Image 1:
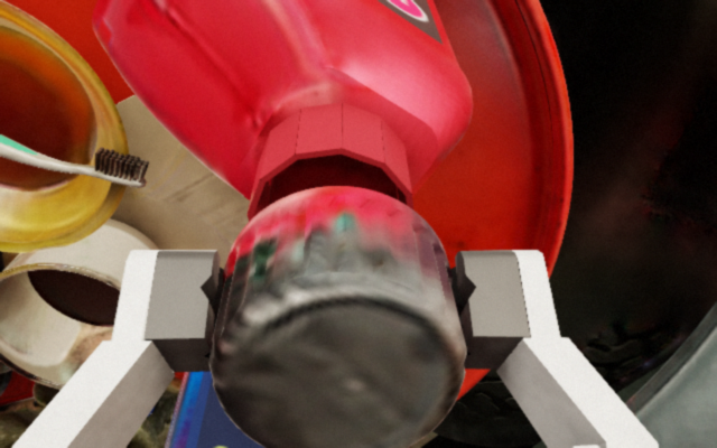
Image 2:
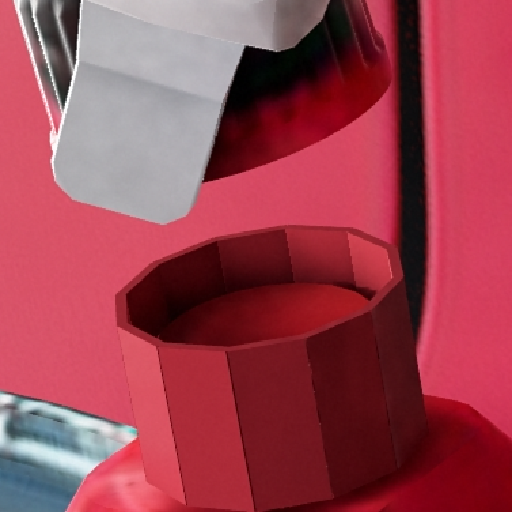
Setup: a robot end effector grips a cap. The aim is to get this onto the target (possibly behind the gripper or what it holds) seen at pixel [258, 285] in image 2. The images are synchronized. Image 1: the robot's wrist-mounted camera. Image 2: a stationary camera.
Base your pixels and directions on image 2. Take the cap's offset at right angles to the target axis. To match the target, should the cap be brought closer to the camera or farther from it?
Closer

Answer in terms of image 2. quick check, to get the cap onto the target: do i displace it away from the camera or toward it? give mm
toward the camera, 1.6 mm

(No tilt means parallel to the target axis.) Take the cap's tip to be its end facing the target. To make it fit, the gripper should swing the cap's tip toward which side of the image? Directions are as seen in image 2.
Left

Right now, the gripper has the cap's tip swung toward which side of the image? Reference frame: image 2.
Right

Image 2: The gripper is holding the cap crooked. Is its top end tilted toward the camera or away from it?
away
